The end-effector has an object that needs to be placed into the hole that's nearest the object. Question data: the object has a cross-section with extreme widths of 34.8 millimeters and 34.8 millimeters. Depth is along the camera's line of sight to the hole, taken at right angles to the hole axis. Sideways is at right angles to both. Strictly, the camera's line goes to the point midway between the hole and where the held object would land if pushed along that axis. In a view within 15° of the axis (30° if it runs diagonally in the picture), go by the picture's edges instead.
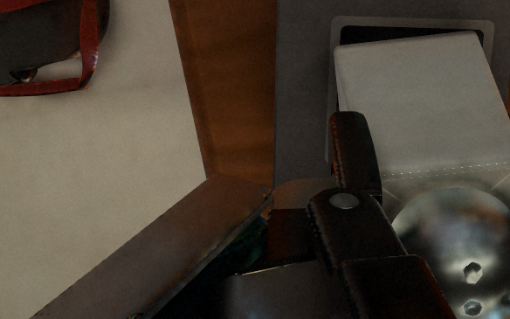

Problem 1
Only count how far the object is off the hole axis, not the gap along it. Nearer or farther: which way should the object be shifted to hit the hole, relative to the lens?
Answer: Nearer
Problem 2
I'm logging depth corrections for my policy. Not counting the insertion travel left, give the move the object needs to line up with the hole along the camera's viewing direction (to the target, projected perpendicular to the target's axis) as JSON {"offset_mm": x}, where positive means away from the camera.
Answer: {"offset_mm": -0.7}
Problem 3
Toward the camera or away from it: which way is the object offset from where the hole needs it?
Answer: Away
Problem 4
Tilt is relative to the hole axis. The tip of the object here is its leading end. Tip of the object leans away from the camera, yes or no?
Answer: No
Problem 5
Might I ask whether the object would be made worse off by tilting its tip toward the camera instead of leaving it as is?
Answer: Yes
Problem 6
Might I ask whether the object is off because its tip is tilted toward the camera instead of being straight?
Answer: Yes
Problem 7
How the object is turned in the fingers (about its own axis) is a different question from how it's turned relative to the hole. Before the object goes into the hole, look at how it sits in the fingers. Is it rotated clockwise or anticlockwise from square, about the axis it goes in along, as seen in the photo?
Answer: It's rotated anticlockwise from square.
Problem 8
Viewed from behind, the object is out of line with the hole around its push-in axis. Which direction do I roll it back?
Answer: Clockwise
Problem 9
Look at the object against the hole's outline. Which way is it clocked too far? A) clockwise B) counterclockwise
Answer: B
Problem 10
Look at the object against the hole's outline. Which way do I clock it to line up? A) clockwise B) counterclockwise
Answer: A
